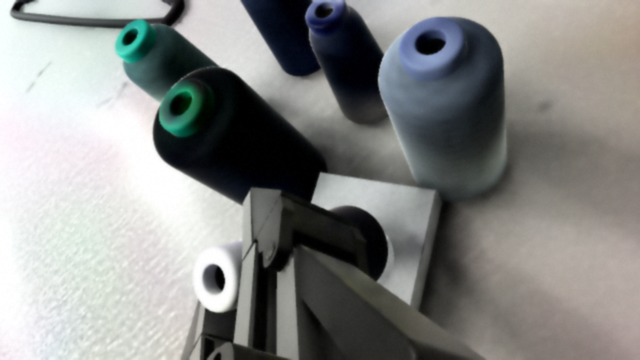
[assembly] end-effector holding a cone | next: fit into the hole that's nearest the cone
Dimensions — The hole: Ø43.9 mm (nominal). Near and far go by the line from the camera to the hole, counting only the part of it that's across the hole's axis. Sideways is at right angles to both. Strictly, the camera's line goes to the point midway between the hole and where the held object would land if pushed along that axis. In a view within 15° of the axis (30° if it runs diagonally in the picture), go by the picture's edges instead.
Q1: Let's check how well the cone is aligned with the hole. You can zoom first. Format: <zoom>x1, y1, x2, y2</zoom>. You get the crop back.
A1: <zoom>140, 0, 500, 360</zoom>
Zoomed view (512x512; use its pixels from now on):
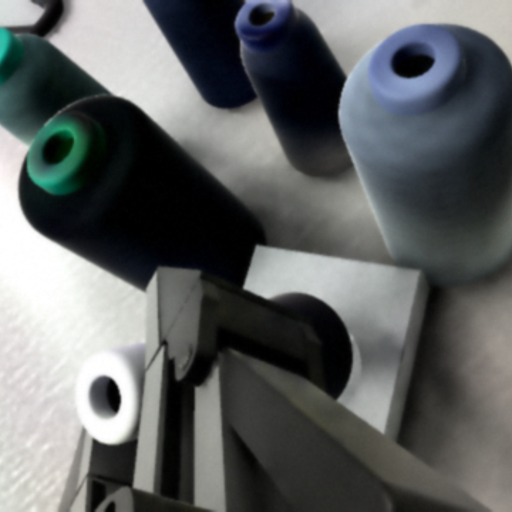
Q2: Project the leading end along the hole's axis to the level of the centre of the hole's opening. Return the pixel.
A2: (318, 363)
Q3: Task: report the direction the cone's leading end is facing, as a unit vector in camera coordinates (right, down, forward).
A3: [0.52, 0.05, 0.86]
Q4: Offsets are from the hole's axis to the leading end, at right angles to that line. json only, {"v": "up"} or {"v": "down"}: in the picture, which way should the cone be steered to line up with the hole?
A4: {"v": "down"}
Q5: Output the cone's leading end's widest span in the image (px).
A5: 121 px
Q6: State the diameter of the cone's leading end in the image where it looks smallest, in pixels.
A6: 105 px
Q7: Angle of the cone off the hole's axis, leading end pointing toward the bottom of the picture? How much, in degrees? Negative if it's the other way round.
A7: -18
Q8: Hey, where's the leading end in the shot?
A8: (298, 352)
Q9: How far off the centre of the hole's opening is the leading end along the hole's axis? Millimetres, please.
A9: 24.2 mm
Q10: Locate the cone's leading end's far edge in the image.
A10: (251, 327)
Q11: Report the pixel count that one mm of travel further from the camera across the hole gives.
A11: 2.4
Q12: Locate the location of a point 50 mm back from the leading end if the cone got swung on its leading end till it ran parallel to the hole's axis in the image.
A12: (238, 318)
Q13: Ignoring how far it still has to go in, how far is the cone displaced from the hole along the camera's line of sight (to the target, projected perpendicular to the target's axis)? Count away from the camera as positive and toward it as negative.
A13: -3.9 mm
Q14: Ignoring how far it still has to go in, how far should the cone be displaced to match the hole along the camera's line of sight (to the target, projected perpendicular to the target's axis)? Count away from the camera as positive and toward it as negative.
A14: +3.9 mm
